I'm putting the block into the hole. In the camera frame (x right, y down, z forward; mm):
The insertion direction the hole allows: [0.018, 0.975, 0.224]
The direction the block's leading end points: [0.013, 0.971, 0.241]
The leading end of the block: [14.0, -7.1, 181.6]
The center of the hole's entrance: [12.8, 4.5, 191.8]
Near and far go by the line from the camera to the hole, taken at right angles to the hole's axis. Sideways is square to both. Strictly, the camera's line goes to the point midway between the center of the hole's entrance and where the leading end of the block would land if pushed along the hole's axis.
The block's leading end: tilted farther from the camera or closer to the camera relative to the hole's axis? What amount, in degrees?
1° farther

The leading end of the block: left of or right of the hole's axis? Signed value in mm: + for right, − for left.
+2.0

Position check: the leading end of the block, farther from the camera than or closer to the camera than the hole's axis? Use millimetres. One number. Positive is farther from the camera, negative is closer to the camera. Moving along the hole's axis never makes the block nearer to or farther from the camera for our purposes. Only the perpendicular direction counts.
-7.2
